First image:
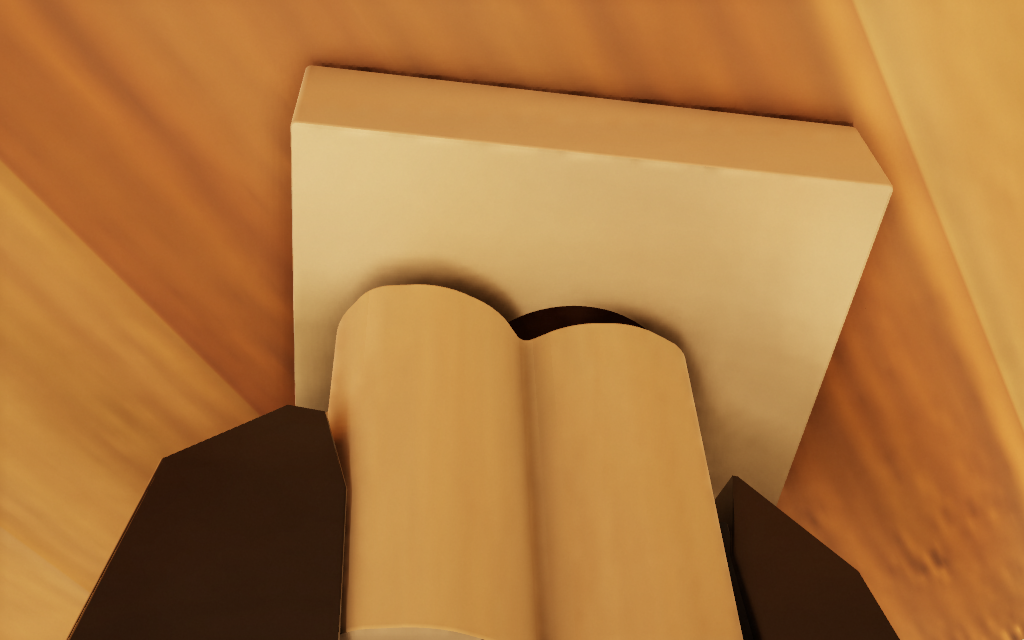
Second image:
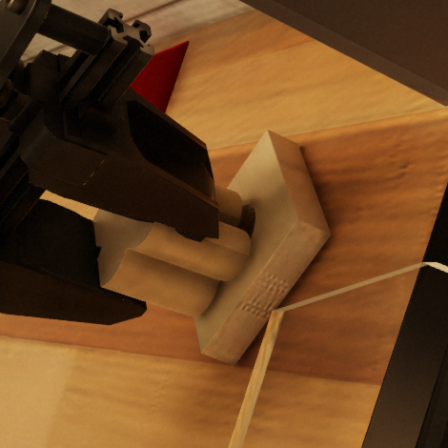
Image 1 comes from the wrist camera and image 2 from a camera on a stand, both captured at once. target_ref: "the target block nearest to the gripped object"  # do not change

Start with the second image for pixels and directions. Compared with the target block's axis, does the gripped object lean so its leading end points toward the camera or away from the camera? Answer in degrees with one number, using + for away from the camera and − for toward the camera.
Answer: +7

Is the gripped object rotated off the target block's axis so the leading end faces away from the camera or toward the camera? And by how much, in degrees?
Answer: away, 7 degrees

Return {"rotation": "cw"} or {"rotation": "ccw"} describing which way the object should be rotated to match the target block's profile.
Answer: {"rotation": "ccw"}

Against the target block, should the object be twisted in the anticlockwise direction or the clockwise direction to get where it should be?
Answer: anticlockwise

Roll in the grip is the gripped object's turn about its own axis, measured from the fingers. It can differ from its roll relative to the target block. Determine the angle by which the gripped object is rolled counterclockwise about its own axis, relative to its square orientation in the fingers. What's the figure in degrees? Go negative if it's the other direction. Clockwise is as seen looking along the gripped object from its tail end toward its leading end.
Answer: +1

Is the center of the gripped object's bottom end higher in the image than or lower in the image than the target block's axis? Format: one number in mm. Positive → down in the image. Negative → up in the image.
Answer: +6

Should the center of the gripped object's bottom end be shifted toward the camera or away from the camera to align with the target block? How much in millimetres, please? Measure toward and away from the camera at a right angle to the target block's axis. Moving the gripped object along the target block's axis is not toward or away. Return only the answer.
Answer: toward, 2 mm

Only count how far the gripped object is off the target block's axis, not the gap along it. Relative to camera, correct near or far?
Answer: Near
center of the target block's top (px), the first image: [562, 391]
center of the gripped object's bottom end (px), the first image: [489, 412]
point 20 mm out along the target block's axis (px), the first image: [585, 592]
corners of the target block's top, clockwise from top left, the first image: [288, 122], [908, 174], [751, 578], [294, 558]
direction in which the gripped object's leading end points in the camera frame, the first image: [-0.04, -0.71, 0.70]
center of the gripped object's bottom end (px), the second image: [215, 254]
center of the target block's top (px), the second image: [235, 237]
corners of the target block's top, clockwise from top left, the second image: [267, 124], [298, 218], [201, 358], [180, 254]
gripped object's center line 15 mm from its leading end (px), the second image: [163, 235]
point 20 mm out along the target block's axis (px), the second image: [163, 207]
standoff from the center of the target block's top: 2 mm
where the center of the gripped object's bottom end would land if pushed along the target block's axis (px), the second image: [223, 257]
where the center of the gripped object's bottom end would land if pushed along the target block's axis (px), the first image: [488, 393]
